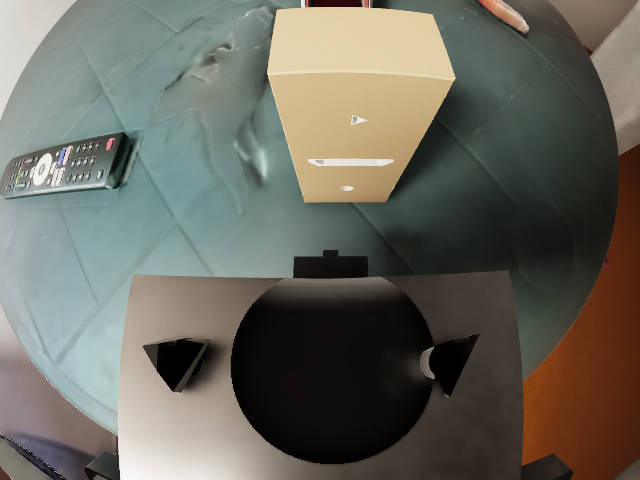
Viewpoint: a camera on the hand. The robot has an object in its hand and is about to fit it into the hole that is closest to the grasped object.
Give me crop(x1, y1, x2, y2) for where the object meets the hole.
crop(210, 40, 430, 260)
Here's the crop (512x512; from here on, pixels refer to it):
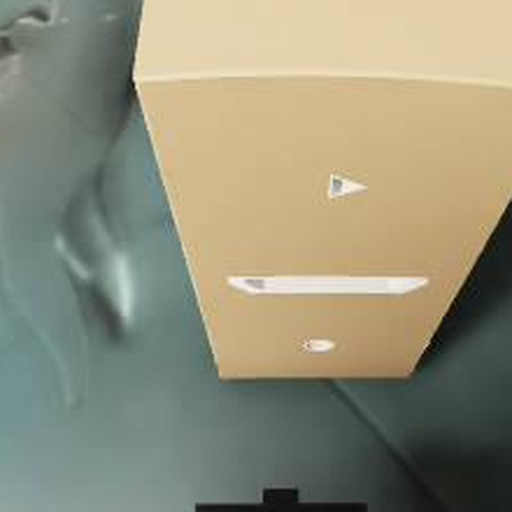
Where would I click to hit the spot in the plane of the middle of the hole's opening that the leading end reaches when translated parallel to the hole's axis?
(279, 284)
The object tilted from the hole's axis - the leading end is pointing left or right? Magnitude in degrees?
0°
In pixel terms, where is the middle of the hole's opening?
(328, 284)
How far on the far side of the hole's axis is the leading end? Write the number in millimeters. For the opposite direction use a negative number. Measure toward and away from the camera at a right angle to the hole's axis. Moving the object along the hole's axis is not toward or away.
-0.7
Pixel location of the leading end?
(281, 490)
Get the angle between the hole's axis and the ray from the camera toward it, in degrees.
65°
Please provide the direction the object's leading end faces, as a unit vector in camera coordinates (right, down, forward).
[0.01, -0.94, 0.34]
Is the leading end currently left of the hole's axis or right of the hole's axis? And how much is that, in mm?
left, 9.0 mm
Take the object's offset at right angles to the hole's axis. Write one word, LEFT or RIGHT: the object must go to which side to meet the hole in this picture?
RIGHT
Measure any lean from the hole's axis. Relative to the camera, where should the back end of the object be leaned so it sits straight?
Away from the camera
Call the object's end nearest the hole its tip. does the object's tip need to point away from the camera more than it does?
no
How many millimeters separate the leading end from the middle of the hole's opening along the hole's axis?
38.3 mm
